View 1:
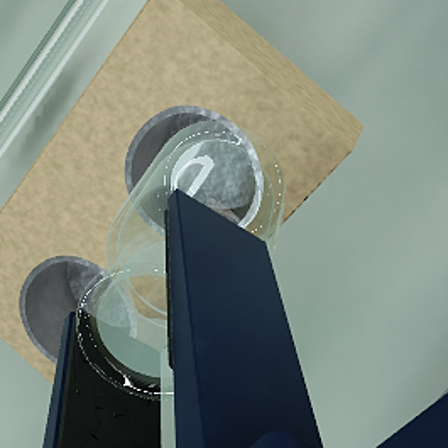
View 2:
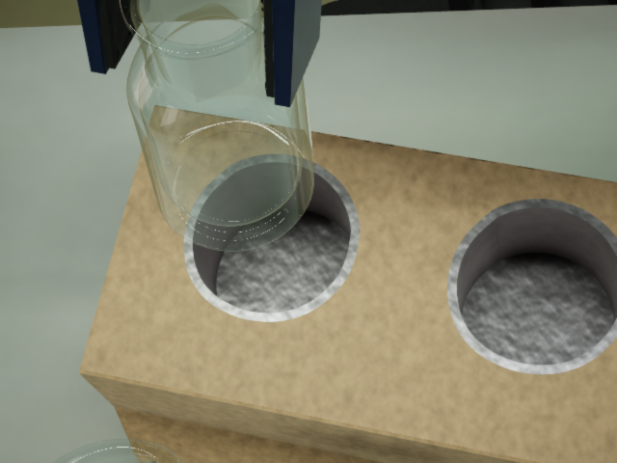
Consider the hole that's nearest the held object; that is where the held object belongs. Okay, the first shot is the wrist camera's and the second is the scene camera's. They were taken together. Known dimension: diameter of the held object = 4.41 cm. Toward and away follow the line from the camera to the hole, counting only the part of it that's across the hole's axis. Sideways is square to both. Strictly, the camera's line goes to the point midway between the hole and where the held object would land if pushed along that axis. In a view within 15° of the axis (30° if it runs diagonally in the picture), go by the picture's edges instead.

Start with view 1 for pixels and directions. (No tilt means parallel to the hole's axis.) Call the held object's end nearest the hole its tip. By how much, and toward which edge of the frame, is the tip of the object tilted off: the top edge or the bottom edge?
7° toward the top edge

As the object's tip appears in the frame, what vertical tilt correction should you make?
Tip tilted down

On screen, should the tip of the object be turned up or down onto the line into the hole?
down

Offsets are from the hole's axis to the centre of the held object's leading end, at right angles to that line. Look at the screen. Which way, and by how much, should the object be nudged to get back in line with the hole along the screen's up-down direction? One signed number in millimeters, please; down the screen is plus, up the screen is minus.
+2.7 mm

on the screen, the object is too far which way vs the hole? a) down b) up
b

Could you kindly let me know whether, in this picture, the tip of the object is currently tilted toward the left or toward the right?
The tip is tilted toward the left.

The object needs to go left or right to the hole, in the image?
Left
